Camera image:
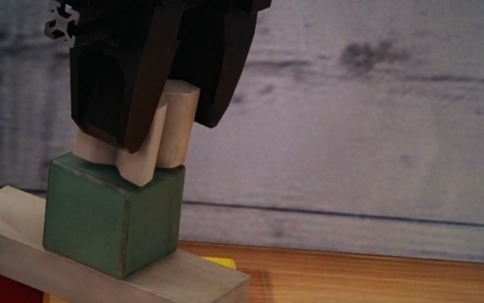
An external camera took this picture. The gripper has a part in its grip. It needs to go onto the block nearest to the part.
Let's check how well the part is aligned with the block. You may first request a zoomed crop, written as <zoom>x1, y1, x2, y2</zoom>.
<zoom>40, 0, 320, 280</zoom>
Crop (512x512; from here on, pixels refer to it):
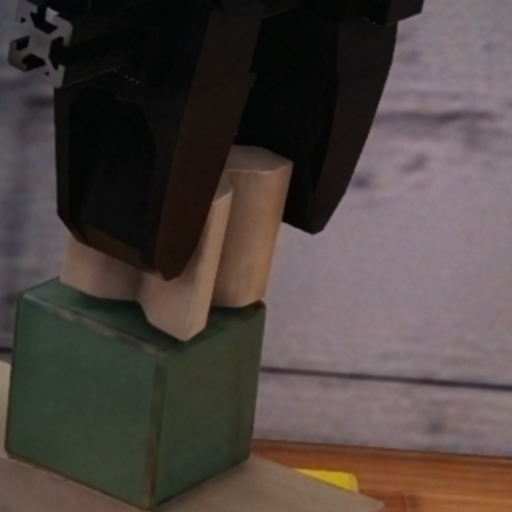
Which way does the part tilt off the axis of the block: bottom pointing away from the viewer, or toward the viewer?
Away
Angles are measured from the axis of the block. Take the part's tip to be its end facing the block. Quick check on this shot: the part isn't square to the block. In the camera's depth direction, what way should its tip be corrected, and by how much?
Toward the camera, 4°
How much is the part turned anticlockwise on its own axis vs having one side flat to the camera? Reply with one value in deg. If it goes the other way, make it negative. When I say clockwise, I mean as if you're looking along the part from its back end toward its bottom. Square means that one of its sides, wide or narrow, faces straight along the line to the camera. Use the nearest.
-30
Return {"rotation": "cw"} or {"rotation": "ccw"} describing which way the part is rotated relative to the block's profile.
{"rotation": "ccw"}
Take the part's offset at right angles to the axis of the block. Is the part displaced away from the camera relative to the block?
No
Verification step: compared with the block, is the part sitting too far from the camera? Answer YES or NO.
NO
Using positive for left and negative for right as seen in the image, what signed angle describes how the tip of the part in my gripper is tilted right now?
5°
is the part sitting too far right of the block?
yes
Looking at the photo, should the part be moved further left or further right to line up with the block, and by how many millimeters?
Further left, 3.1 mm
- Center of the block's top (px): [143, 295]
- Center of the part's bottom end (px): [163, 289]
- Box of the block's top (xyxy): [13, 244, 271, 350]
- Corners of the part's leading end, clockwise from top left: [55, 281], [144, 238], [269, 297], [183, 343]
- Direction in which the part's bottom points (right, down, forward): [-0.20, 0.88, 0.44]
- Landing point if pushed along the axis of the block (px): [162, 301]
